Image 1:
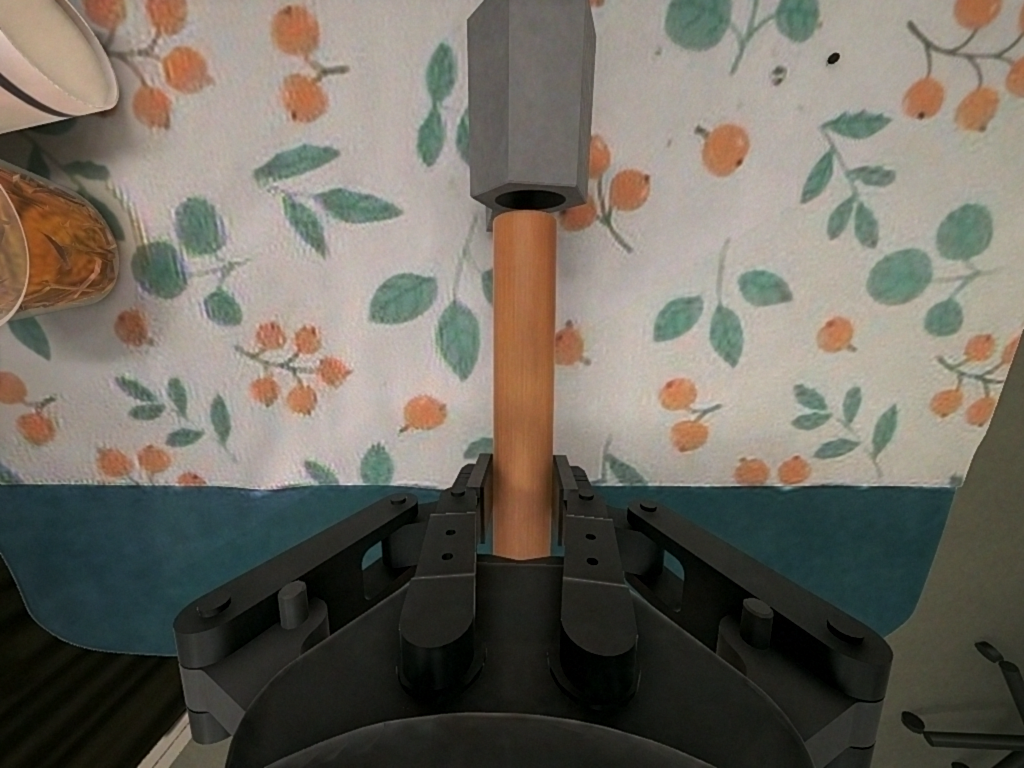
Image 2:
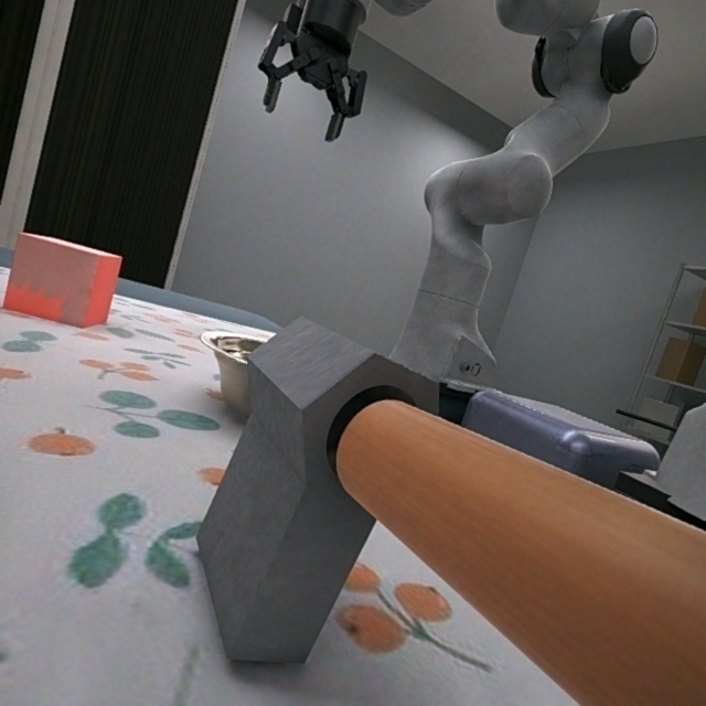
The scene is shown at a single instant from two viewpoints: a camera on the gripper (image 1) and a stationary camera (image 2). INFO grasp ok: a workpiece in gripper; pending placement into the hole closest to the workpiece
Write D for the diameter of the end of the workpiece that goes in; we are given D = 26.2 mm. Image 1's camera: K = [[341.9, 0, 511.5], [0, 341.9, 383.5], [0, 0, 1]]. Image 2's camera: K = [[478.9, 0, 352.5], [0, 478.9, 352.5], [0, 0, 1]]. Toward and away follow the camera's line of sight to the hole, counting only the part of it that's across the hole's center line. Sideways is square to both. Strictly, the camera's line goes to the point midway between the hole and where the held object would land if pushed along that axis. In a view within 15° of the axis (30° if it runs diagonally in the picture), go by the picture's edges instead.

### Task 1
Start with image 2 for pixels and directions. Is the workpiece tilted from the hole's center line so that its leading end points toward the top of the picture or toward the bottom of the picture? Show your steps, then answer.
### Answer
Leading end at [381, 450]
50 mm back along its center line: [546, 557]
If it were straight, that would be at [537, 581]
The difference has a component of 24.0 px toward the top of the picture
At about 6.55 px/mm, that's 24.0 / 6.55 = 3.7 mm
Its back end leans asin(3.7 / 50) = 4° that way, so its leading end points toward the bottom of the picture
Answer: down
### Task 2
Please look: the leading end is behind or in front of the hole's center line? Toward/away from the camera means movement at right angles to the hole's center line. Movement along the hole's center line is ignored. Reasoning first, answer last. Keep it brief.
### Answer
Image 2: leading end at [381, 450], hole at [375, 437]
Image 1: leading end at [525, 220], hole at [530, 200]
Let g be the gap along the axis, d the offset away from image 2's camera, and s the offset downward in image 2
s ≈ 1.7 mm
In image 2 it looks 3.0 mm out along the axis: 0.6 g + 0.8 d - 0.01 s = 3.0
In image 1 it looks 6.7 mm out along the axis: 0.97 g + 0.11 d + 0.22 s = 6.7
Solving: g = 6.7 mm, d = -1.2 mm
Answer: in front
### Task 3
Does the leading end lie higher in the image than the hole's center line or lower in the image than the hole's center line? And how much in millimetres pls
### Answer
lower, 1.7 mm
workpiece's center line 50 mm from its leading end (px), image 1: [523, 347]
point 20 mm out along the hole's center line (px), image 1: [529, 255]
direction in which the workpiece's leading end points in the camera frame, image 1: [0.01, -0.99, -0.16]
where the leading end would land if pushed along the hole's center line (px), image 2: [368, 439]
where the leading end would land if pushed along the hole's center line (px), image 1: [525, 201]
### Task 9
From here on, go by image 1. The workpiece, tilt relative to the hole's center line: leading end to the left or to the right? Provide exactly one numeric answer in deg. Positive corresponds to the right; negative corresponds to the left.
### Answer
0
